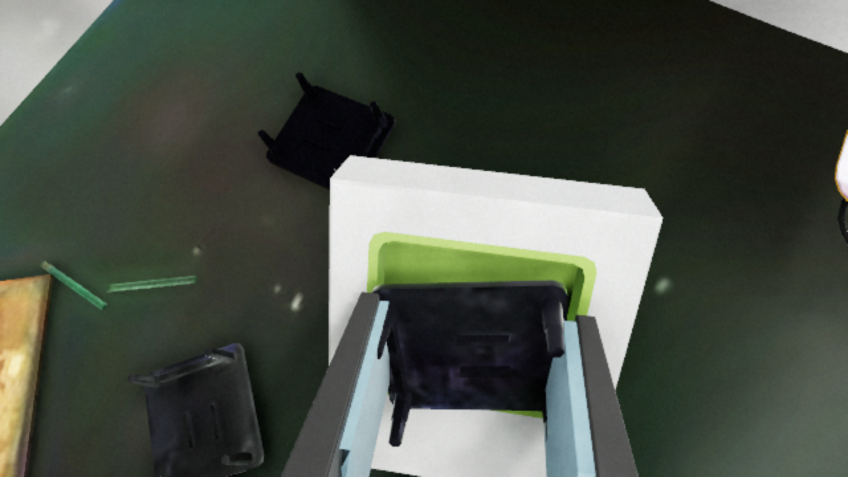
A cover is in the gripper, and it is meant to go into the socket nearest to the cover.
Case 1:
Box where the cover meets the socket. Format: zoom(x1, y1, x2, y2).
zoom(300, 97, 680, 477)
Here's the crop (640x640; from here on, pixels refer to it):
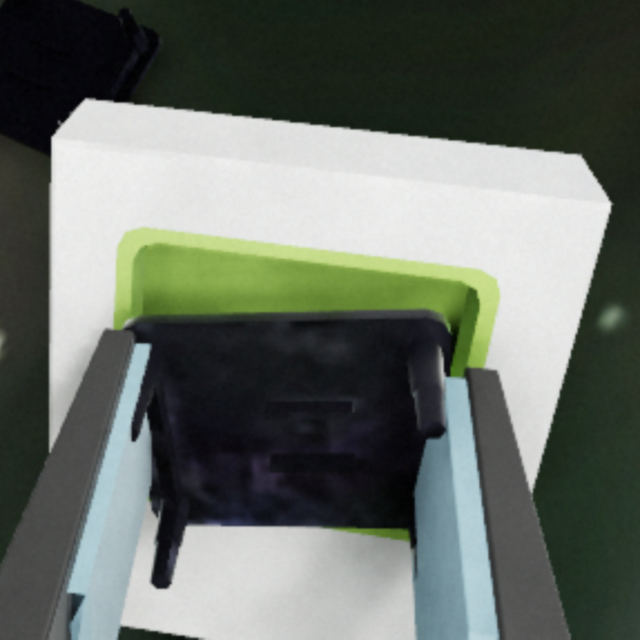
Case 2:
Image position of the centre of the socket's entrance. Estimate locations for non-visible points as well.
[288, 394]
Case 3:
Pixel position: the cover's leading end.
[290, 419]
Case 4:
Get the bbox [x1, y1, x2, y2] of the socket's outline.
[121, 239, 485, 533]
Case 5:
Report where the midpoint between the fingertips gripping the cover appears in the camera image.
[288, 430]
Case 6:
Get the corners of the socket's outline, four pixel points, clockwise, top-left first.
[132, 239], [485, 284], [429, 533], [121, 487]
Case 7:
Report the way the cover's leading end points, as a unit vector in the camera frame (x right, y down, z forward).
[0.11, -0.54, 0.84]
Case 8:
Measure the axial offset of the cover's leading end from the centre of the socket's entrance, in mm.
5.2
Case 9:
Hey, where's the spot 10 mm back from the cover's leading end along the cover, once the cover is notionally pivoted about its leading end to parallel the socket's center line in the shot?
[286, 462]
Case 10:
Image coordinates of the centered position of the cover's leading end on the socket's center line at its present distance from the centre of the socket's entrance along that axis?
[286, 414]
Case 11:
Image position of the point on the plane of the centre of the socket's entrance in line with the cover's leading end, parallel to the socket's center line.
[292, 398]
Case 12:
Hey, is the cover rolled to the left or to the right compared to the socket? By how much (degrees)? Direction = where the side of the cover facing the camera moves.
10° left
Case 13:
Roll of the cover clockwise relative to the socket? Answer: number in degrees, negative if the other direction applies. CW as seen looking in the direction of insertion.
-10
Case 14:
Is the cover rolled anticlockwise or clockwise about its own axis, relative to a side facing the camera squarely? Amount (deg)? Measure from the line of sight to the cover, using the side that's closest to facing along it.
7° anticlockwise
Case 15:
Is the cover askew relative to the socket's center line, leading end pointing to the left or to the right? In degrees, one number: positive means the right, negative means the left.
-1
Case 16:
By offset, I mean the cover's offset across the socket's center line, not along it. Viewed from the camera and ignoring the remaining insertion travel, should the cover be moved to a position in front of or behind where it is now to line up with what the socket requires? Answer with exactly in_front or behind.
in_front
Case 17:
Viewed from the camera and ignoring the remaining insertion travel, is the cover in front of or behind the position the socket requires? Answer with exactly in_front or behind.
behind
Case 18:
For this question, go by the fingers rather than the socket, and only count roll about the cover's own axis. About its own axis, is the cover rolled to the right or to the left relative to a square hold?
Left
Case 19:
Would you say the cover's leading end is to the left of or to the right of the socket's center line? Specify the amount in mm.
0.6 mm right
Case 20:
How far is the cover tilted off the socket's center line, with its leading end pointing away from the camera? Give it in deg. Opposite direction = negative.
-8
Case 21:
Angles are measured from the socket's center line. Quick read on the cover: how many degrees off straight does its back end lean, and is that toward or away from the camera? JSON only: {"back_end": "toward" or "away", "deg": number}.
{"back_end": "away", "deg": 8}
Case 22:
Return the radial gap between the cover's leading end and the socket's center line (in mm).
1.0
